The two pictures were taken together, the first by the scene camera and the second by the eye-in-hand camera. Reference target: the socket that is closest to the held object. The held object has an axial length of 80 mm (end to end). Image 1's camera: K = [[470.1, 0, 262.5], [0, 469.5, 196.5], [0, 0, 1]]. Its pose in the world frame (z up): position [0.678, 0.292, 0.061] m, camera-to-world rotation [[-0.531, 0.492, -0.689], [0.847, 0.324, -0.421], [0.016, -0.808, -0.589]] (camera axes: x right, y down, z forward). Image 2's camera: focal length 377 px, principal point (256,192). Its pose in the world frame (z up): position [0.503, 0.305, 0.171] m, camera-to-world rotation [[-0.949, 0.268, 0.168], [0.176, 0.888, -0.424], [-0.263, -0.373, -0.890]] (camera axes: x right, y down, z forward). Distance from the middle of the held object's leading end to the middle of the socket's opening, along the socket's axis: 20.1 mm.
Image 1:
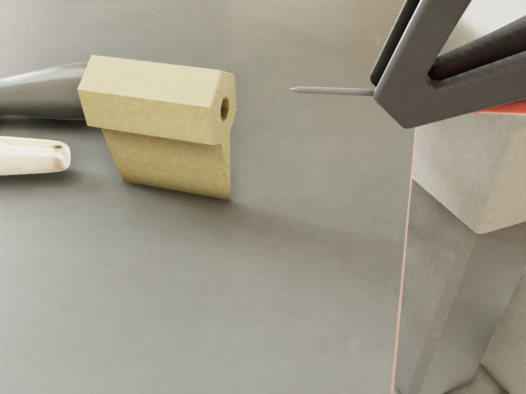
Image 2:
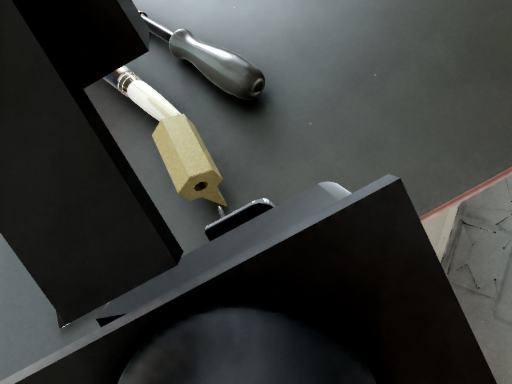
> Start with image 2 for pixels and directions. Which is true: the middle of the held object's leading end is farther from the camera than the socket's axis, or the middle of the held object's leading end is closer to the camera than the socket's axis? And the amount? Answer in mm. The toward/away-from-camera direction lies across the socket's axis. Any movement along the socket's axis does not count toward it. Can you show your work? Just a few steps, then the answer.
Image 2: leading end at (218,206), socket at (201,186)
Image 1: leading end at (290,89), socket at (224,108)
Let g be the gap along the axis, d the offset away from image 2's camera, and s the offset to the right in image 2
s ≈ 3.7 mm
In image 2 it looks 13.0 mm out along the axis: 0.85 g + 0.53 d - 0.01 s = 13.0
In image 1 it looks -8.6 mm across the axis (down is positive): 0.96 d - 0.29 s = -8.6
Solving: g = 20.2 mm, d = -7.8 mm
=> Closer, 7.8 mm
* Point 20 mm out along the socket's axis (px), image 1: (285,117)
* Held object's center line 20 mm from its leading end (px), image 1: (354,92)
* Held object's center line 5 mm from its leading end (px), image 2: (222,213)
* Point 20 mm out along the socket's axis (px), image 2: (215,215)
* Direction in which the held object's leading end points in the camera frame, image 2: [-0.40, -0.74, 0.54]
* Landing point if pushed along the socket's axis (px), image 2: (203,176)
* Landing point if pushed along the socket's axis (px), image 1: (229,82)
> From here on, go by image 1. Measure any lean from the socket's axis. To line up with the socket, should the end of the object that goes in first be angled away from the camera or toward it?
toward
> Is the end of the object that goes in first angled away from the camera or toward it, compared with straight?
away
